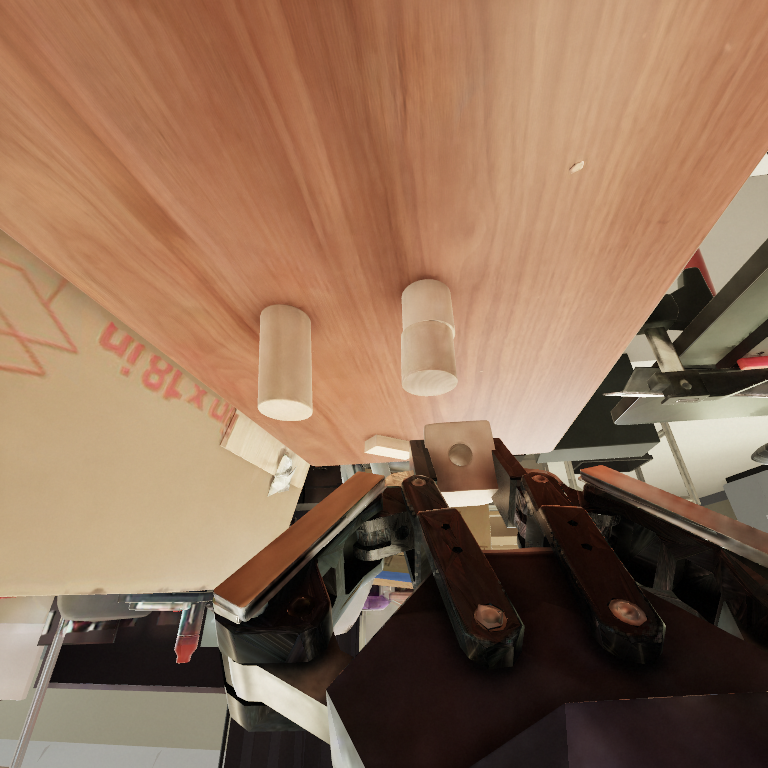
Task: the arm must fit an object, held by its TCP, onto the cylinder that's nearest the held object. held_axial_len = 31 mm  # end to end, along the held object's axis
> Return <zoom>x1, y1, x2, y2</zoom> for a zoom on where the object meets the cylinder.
<zoom>340, 310, 550, 520</zoom>
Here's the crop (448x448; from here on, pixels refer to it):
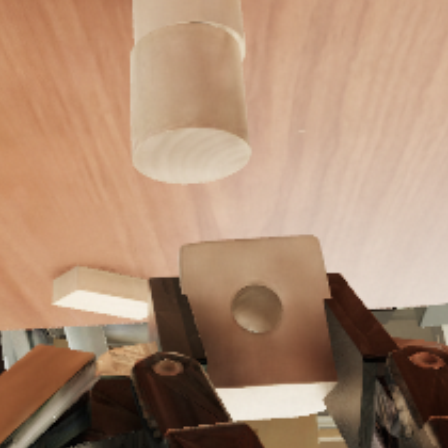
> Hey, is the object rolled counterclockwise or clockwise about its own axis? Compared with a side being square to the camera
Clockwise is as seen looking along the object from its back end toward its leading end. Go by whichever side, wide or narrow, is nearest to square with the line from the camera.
Clockwise
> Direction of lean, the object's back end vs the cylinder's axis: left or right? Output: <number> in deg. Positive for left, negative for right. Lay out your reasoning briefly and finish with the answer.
Leading end at (243, 264)
30 mm back along its center line: (261, 402)
If it were straight, that would be at (258, 403)
The difference has a component of 2.9 px right
At about 5.02 px/mm, that's 2.9 / 5.02 = 0.6 mm
Its back end leans asin(0.6 / 30) = 1° that way, so its leading end points left
Final answer: -1
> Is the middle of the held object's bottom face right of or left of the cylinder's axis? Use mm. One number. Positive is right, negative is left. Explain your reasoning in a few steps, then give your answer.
Leading end at (243, 264), cylinder at (191, 158)
Gap along the axis ≈ 28.1 mm
Pushed straight on, it lands at (232, 153)
Its miss has a component of 41.6 px right
Scale that way ≈ 4.21 px/mm
Offset = 41.6 / 4.21 = 9.9 mm
Final answer: 9.9
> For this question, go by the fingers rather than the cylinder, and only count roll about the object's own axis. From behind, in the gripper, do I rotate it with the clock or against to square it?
with
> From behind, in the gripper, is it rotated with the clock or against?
against
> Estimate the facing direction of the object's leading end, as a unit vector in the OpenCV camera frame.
[-0.02, -0.86, 0.51]
